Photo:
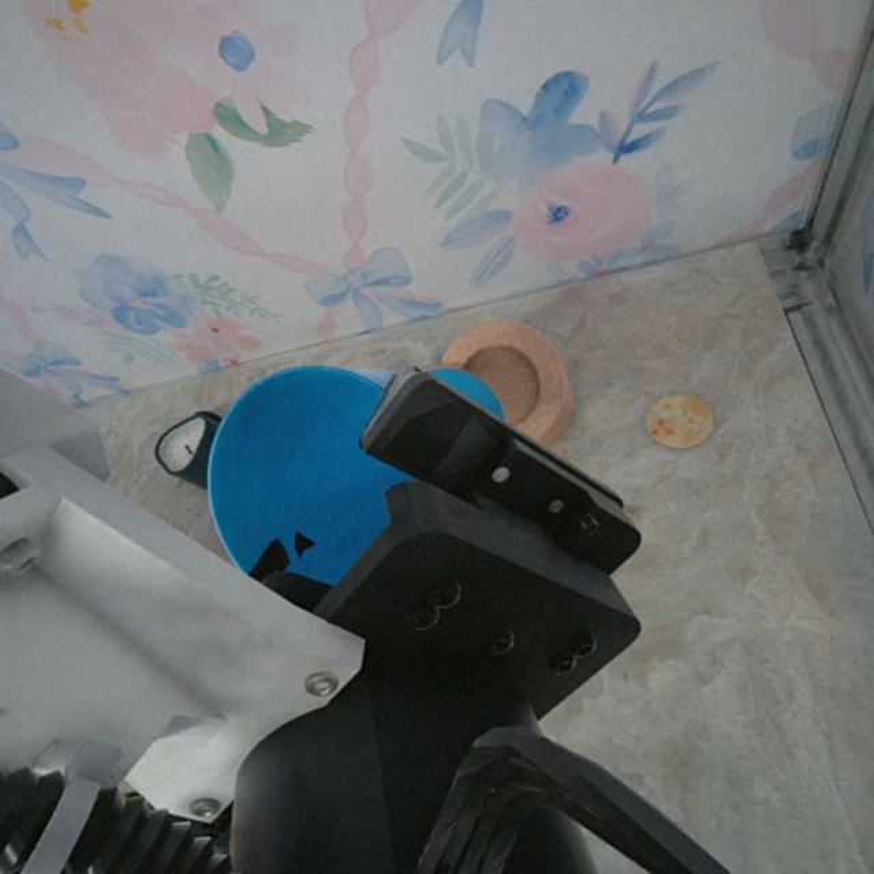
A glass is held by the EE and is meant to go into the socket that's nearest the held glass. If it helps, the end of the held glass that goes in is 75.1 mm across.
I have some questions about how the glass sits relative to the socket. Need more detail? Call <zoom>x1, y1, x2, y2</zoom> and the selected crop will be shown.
<zoom>160, 180, 660, 680</zoom>
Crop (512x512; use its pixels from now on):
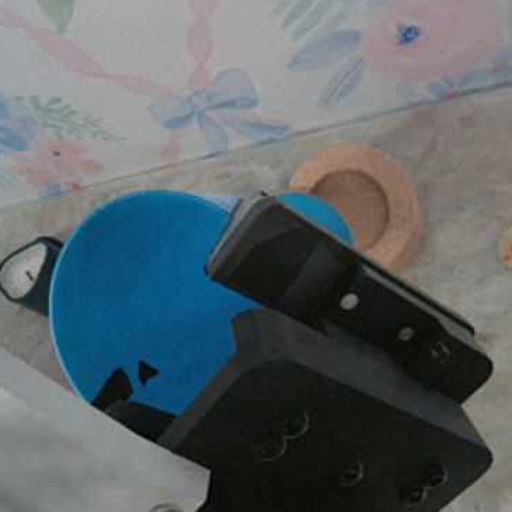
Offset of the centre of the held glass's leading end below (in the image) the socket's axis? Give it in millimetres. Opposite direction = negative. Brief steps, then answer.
Leading end at (293, 254), socket at (345, 212)
Gap along the axis ≈ 162.3 mm
Pushed straight in, it lands at (352, 223)
Its miss has a component of 10.3 px toward the bottom of the picture
Scale that way ≈ 1.09 px/mm
Offset = 10.3 / 1.09 = 9.4 mm
So: 9.4
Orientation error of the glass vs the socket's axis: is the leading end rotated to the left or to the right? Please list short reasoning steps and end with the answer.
Leading end at (293, 254)
50 mm back along its center line: (270, 266)
If it were straight, that would be at (262, 270)
The difference has a component of 7.4 px to the right
At about 1.77 px/mm, that's 7.4 / 1.77 = 4.2 mm
Its tail end leans asin(4.2 / 50) = 5° that way, so its leading end points to the left
So: Left
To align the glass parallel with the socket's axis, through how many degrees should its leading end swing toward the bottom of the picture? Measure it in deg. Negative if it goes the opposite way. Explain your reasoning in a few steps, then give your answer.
Leading end at (293, 254)
50 mm back along its center line: (270, 266)
If it were straight, that would be at (262, 270)
The difference has a component of 4.8 px toward the top of the picture
At about 1.86 px/mm, that's 4.8 / 1.86 = 2.6 mm
Its tail end leans asin(2.6 / 50) = 3° that way, so its leading end points toward the bottom of the picture
So: -3
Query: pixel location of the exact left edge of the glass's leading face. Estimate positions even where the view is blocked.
(236, 250)
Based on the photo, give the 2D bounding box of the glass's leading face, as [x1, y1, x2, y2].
[237, 192, 354, 313]
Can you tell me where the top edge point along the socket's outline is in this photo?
(346, 168)
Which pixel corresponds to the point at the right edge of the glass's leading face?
(354, 257)
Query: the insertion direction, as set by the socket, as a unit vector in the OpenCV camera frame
[0.35, -0.19, 0.92]
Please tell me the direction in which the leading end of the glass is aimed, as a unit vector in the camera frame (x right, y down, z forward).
[0.27, -0.14, 0.95]
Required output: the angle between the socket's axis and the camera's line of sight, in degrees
15°
